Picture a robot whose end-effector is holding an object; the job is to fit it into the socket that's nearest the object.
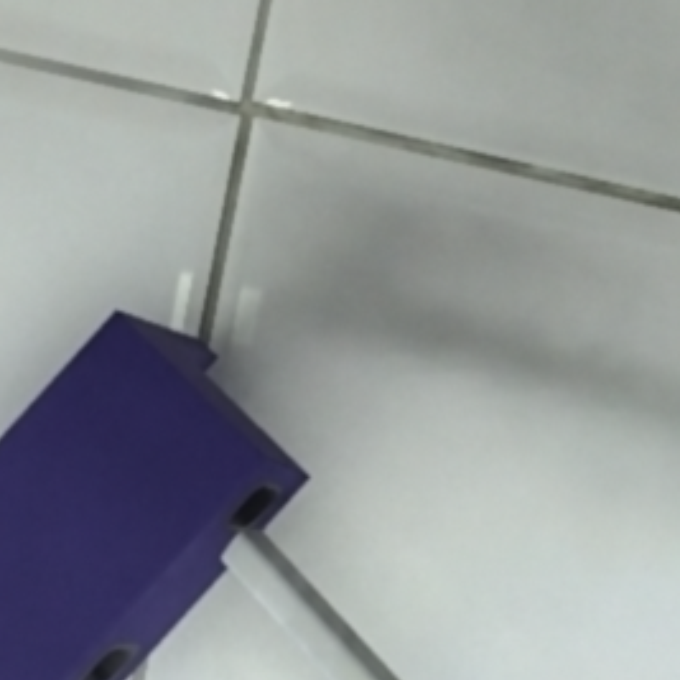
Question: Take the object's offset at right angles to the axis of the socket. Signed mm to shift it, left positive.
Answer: -4.0 mm
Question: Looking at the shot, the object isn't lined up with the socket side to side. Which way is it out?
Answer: Left
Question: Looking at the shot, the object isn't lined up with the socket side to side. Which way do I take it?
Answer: Right
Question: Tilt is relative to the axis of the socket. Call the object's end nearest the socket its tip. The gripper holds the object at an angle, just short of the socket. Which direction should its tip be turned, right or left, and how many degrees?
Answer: Left, 2 degrees
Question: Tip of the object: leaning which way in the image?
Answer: Right
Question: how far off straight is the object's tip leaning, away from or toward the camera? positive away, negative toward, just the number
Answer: +7°
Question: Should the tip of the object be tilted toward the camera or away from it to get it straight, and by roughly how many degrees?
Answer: Toward the camera, 7°
